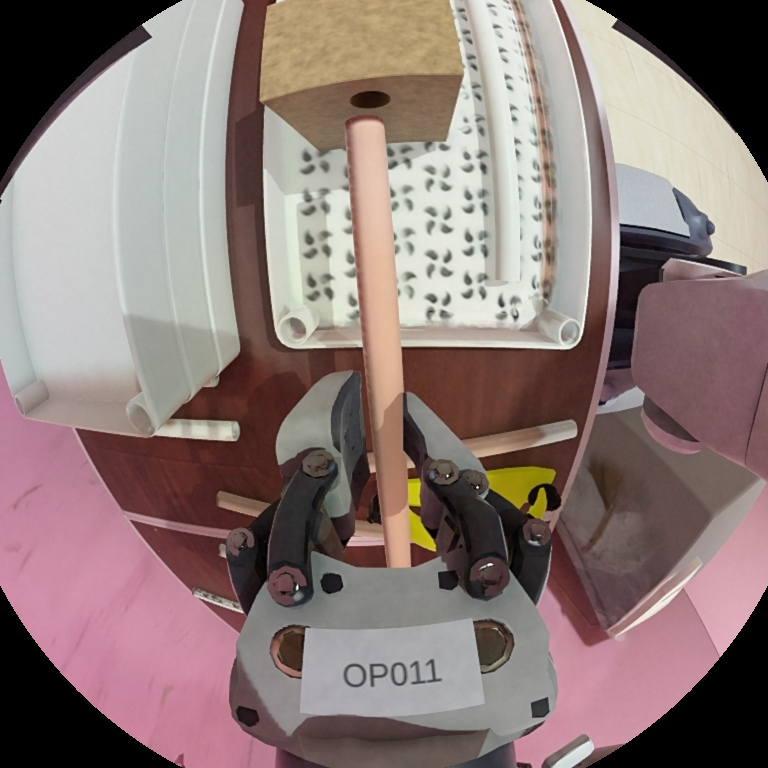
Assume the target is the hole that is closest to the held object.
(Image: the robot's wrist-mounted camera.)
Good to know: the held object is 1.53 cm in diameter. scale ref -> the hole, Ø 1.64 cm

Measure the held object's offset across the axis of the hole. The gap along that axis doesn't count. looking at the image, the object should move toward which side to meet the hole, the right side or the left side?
the right side
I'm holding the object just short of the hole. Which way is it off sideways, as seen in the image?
Left.
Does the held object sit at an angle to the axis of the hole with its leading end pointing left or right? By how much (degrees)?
1 degree left
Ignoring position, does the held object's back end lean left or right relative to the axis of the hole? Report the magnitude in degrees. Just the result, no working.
1 degree right
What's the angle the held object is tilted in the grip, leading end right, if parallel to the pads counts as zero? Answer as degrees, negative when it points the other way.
-1
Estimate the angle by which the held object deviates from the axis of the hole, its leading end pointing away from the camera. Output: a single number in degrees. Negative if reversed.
4
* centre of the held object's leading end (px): (364, 123)
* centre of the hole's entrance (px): (370, 100)
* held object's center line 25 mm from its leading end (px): (368, 176)
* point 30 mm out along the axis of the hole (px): (374, 162)
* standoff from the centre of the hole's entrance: 11.6 mm
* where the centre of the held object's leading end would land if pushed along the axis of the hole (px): (362, 100)
